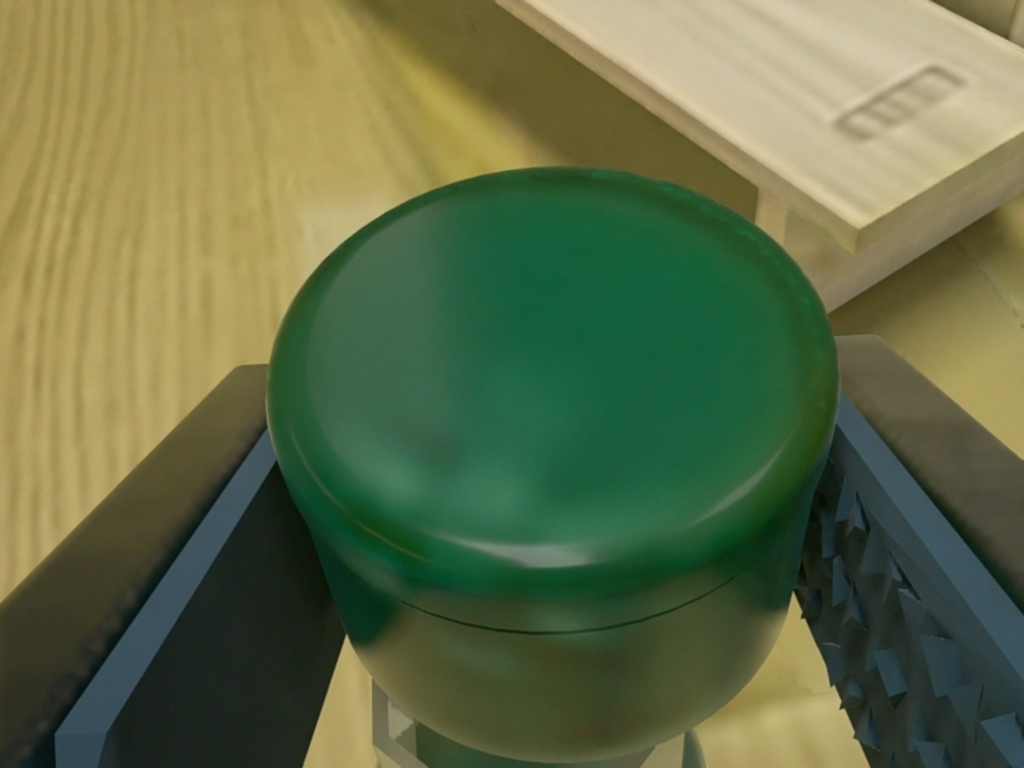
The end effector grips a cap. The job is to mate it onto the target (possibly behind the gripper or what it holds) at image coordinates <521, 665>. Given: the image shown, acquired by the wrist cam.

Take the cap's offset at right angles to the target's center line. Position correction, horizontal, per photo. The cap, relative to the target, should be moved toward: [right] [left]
Left
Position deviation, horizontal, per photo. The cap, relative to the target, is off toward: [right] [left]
Right
